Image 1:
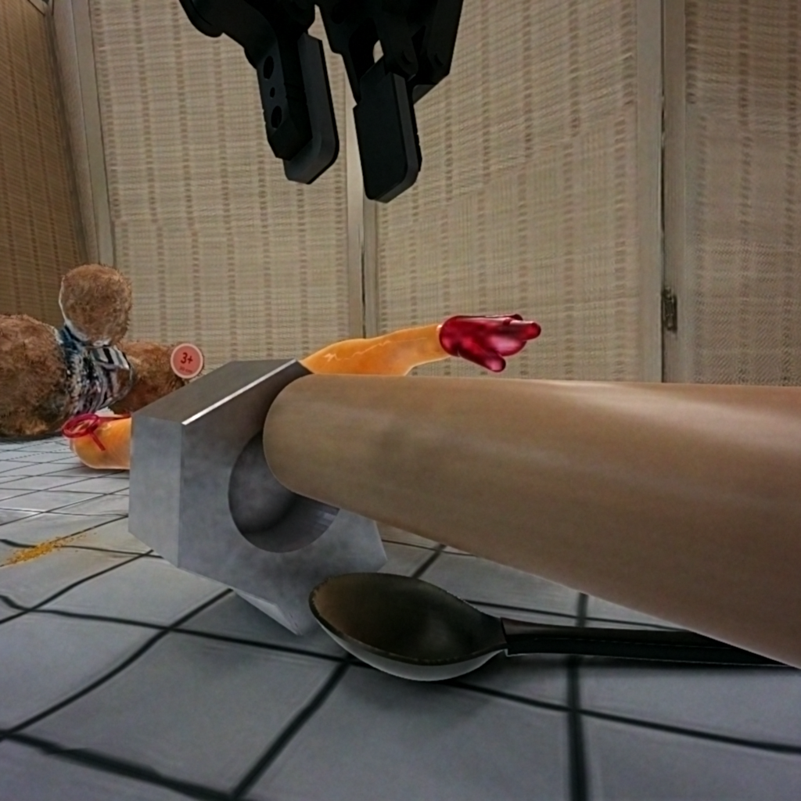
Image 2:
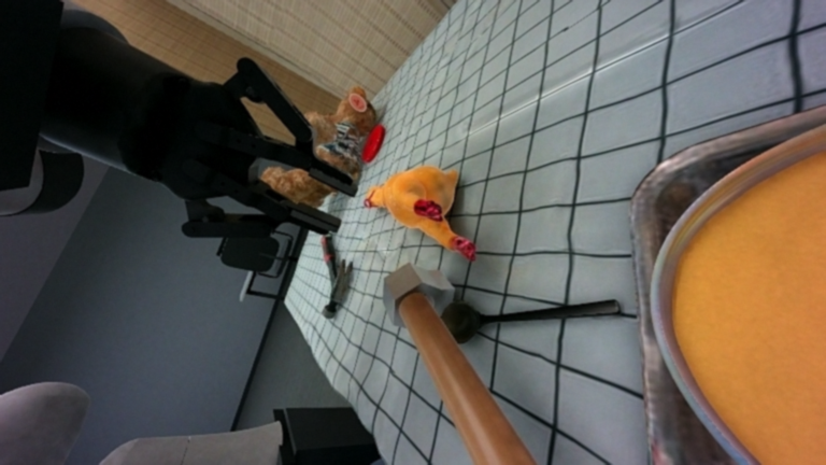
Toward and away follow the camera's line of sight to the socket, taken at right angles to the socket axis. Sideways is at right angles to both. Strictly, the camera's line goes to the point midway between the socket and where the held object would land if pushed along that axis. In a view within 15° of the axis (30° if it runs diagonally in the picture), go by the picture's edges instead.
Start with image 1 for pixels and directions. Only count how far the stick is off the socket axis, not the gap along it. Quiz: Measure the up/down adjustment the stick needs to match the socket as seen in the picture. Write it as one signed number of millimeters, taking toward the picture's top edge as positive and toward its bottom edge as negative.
-12.2 mm
